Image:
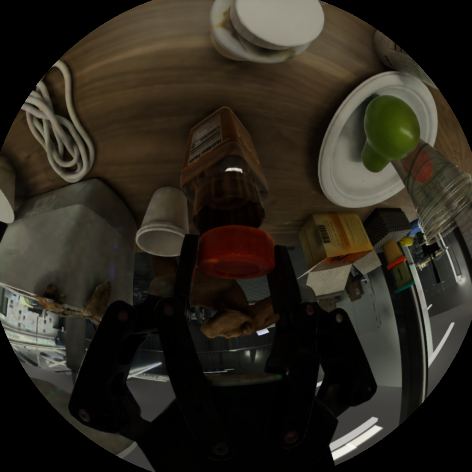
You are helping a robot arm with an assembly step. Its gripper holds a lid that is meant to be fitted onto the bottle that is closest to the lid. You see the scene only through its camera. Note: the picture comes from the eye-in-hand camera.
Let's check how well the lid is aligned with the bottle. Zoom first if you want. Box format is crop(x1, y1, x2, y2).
crop(150, 170, 300, 320)
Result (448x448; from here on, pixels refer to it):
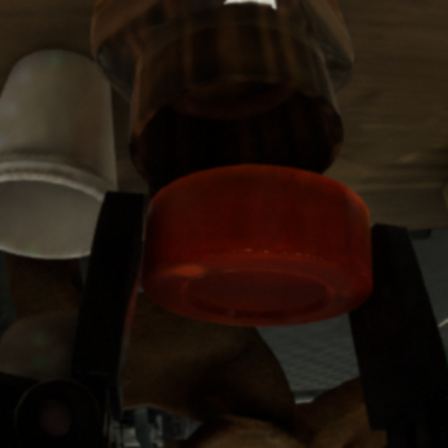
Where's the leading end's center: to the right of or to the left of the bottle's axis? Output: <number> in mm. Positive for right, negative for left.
2.2
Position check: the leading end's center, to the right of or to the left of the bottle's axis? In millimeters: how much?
2.2 mm right
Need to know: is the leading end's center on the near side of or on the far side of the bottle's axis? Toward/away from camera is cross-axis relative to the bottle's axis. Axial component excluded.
Far side
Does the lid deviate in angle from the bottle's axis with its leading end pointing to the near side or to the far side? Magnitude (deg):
1° to the near side
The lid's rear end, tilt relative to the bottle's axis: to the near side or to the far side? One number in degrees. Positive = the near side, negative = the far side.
-1
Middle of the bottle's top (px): (237, 150)
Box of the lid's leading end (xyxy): [147, 163, 368, 266]
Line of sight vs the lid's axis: 64°
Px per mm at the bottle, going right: 5.8
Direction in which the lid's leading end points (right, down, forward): [0.02, -0.87, 0.49]
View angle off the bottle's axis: 54°
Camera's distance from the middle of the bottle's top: 8.9 cm
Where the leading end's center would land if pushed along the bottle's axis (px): (255, 204)
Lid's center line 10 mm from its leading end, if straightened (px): (263, 271)
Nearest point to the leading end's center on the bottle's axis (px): (240, 173)
